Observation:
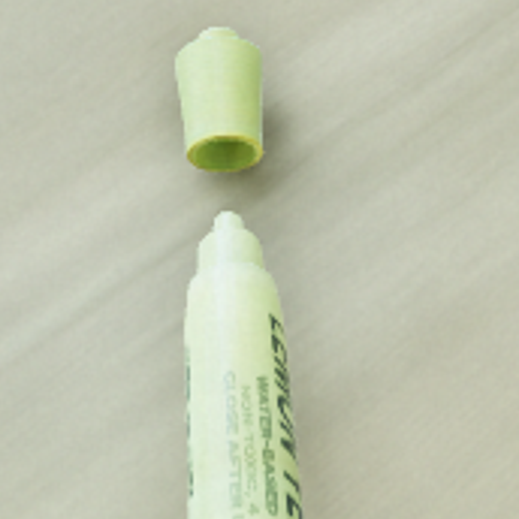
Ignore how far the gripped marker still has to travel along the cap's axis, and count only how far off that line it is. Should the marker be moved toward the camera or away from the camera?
away from the camera
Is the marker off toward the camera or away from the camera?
toward the camera
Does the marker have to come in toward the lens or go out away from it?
out
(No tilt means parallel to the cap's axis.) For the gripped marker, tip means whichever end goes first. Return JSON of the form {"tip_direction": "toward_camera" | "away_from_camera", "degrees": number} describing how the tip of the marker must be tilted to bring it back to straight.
{"tip_direction": "toward_camera", "degrees": 19.0}
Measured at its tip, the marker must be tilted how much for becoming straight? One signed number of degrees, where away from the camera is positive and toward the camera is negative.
-19.0°
